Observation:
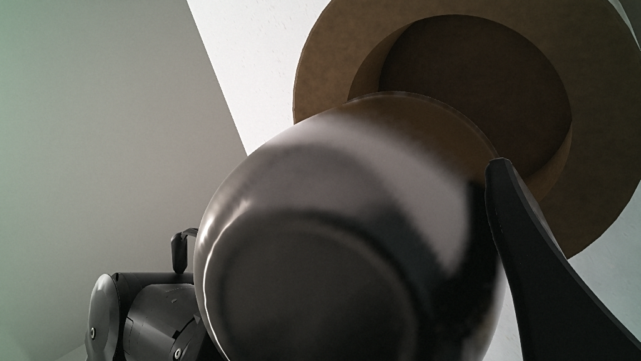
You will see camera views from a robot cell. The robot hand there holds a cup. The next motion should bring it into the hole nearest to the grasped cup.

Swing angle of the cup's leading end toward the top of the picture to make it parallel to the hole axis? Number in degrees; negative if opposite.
4
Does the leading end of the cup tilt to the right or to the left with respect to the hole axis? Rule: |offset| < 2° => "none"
left
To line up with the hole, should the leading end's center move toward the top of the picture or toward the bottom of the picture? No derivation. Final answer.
up
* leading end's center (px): (396, 199)
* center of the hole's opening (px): (449, 130)
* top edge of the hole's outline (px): (461, 14)
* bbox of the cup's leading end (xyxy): [296, 90, 511, 296]
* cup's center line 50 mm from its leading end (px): (346, 270)
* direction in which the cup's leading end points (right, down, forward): [0.36, -0.32, 0.88]
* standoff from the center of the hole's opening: 24 mm
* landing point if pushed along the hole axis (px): (415, 172)
